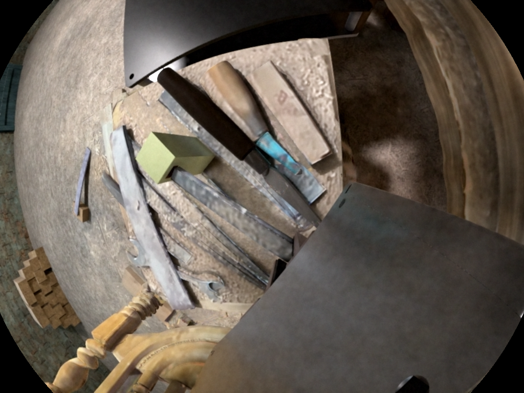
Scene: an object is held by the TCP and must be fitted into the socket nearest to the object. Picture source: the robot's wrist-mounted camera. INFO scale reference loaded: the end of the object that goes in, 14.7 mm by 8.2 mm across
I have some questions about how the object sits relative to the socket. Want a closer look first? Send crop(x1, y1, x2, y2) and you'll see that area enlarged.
crop(130, 130, 230, 230)
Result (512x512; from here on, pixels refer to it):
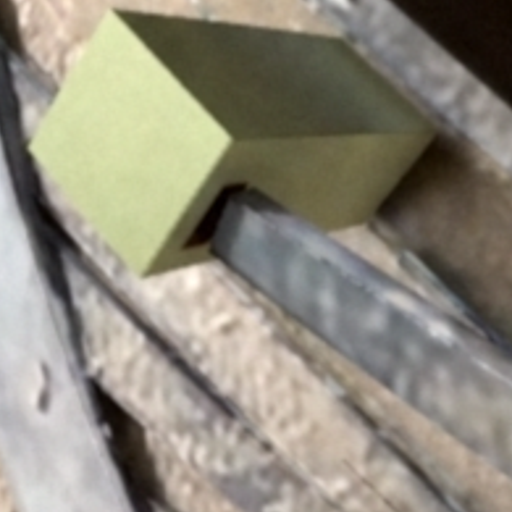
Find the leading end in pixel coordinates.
(227, 217)
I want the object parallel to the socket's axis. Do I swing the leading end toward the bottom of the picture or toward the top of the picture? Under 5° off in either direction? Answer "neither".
up
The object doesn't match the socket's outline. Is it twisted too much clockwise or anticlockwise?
anticlockwise
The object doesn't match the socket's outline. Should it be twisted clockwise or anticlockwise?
clockwise
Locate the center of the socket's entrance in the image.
(215, 215)
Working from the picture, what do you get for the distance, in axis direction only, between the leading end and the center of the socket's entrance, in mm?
2.3 mm
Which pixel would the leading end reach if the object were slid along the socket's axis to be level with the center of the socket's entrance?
(220, 209)
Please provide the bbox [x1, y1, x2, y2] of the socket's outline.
[180, 182, 249, 249]
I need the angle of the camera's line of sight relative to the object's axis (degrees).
62°
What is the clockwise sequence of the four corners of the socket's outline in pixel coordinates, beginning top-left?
(223, 186), (249, 182), (207, 243), (180, 249)
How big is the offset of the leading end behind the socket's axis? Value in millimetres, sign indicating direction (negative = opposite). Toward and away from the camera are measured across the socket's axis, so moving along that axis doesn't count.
-0.5
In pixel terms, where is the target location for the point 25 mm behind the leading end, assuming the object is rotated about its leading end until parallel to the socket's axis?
(316, 309)
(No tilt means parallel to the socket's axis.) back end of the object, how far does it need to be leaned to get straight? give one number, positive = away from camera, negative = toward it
+7°
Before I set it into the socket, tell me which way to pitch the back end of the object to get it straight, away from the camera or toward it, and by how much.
Away from the camera by 7°
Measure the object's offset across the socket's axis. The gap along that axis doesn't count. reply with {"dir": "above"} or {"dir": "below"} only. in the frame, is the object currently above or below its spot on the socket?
{"dir": "above"}
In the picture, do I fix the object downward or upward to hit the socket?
Fix it downward in the picture.
